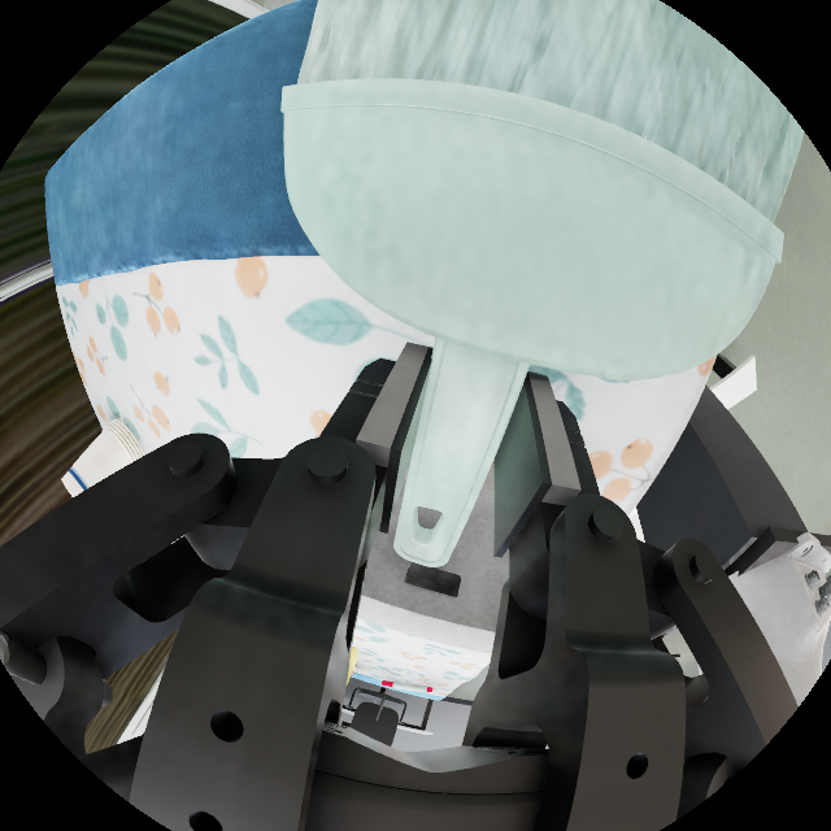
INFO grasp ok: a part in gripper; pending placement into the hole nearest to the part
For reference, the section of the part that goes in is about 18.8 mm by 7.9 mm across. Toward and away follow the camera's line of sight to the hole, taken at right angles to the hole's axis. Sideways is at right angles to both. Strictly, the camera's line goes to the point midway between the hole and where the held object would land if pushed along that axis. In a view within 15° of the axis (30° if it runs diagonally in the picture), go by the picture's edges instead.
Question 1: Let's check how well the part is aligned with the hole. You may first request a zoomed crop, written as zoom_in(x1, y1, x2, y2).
zoom_in(240, 360, 540, 660)
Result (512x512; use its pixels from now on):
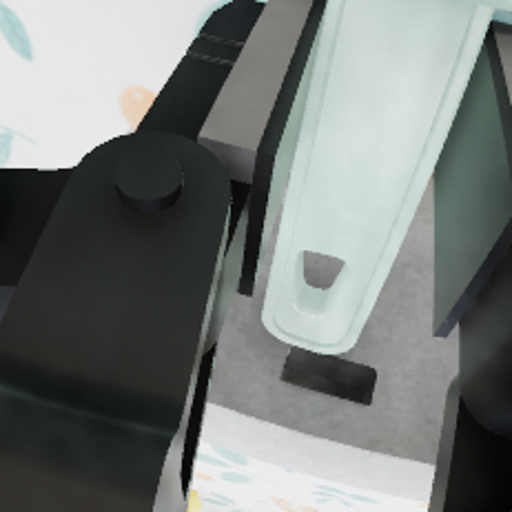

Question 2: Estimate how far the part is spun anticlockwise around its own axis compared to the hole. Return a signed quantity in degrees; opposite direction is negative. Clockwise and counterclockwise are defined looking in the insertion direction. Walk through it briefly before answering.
Across its leading end, its midline runs from (275, 323) to (336, 343)
Matched to the hole, that would run from (275, 324) to (336, 343)
So it's rolled about 0°
=> 0

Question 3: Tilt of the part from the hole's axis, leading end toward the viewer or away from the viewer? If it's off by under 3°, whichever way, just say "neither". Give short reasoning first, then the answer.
If it were straight, the part would be seen about 31° from end-on
It's seen about 35° from end-on
Its tail end leans 35 - 31 = 4° away from the viewer, so its leading end points toward the viewer
=> Toward

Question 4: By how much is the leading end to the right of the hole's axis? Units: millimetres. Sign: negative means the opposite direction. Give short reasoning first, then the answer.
Leading end at (306, 333), hole at (330, 374)
Gap along the axis ≈ 15.1 mm
Pushed straight in, it lands at (293, 365)
Its miss has a component of 36.8 px to the left
Scale that way ≈ 4.47 px/mm
Offset = 36.8 / 4.47 = 8.2 mm
=> -8.2
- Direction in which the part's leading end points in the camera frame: [-0.20, 0.82, 0.53]
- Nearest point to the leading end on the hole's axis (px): (345, 344)
